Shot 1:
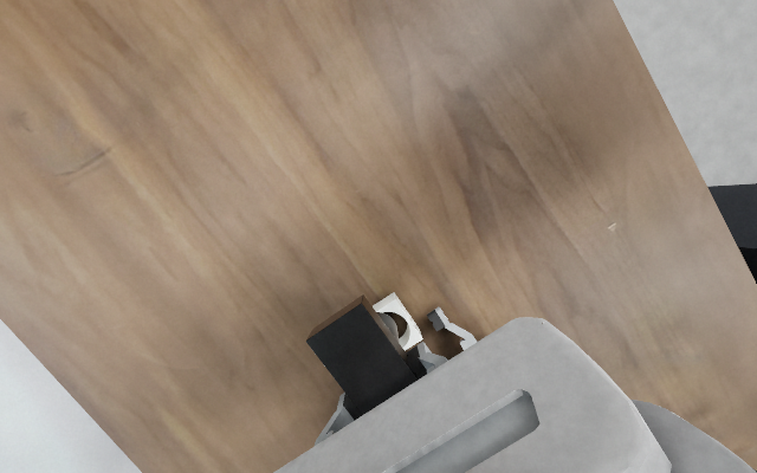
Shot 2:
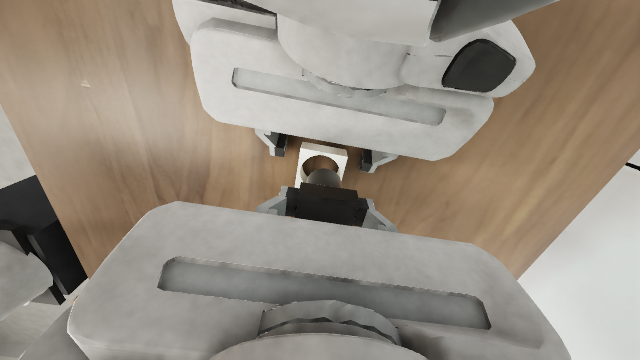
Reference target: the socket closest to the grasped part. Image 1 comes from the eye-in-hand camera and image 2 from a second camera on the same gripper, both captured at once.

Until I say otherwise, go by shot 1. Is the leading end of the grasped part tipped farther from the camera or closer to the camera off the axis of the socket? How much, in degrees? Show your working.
If it were straight, the grasped part would be seen about 28° from end-on
It's seen about 27° from end-on
Its back end leans 28 - 27 = 1° closer to the camera, so its leading end points farther from the camera
=> Farther, 1°
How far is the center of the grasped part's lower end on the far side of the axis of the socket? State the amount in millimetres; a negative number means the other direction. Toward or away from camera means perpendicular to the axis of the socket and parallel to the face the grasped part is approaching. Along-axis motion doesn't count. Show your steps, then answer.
Shot 1: leading end at [377, 330], socket at [388, 332]
Shot 2: leading end at [323, 183], socket at [319, 173]
Let g be the gap along the axis, d the offset away from shot 1's camera, and s the offset to the right in shot 1
s ≈ -9.6 mm
In shot 1 it looks -2.7 mm out along the axis: 0.47 g + 0.88 d + 0.04 s = -2.7
In shot 2 it looks 9.9 mm out along the axis: 0.46 g - 0.7 d - 0.55 s = 9.9
Solving: g = 3.3 mm, d = -4.4 mm
=> -4.4
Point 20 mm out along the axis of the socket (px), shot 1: [389, 344]
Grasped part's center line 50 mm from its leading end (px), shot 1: [377, 363]
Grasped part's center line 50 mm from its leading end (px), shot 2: [323, 213]
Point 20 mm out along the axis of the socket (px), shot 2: [319, 183]
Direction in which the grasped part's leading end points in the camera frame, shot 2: [0.03, -0.50, 0.86]
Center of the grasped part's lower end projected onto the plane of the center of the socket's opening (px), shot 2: [323, 181]
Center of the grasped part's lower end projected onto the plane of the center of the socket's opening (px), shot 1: [377, 328]
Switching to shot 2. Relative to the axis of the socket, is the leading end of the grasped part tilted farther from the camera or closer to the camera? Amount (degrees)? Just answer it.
Closer, 1°
